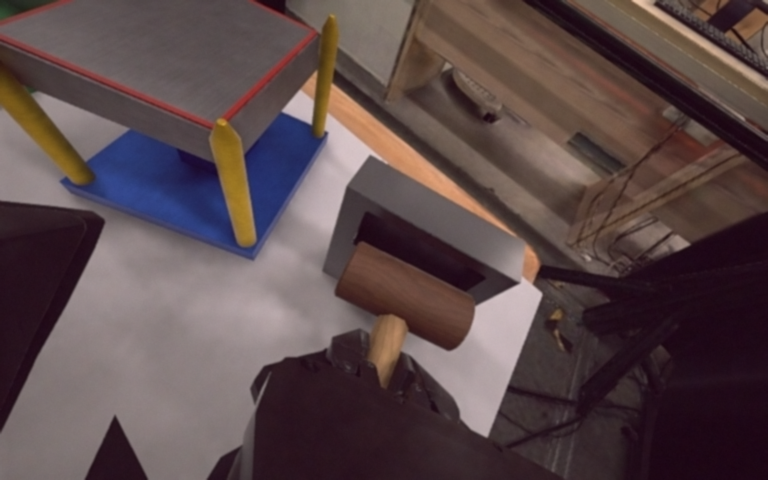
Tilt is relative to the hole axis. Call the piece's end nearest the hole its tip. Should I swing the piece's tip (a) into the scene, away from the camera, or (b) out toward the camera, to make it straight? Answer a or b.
a
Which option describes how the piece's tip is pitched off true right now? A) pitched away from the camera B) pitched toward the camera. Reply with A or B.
B
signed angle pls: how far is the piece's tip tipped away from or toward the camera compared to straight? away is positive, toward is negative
-8.7°
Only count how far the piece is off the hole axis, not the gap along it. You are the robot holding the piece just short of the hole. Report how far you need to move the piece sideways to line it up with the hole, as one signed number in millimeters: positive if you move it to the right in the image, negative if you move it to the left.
-2.6 mm
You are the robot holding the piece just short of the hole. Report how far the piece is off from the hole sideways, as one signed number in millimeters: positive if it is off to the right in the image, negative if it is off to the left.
+2.6 mm
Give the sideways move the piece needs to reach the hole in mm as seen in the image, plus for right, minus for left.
-2.6 mm
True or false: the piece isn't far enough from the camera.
False
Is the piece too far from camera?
Yes
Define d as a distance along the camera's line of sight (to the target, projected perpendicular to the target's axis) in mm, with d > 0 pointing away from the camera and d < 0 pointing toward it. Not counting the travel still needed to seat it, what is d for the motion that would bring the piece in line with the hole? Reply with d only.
-4.1
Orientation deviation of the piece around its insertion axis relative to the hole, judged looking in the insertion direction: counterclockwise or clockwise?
counterclockwise
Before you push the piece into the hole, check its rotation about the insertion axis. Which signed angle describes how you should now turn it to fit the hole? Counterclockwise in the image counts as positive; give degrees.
-1.9°
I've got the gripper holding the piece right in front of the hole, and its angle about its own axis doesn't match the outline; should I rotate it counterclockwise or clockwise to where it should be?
Rotate it 1.9° clockwise.
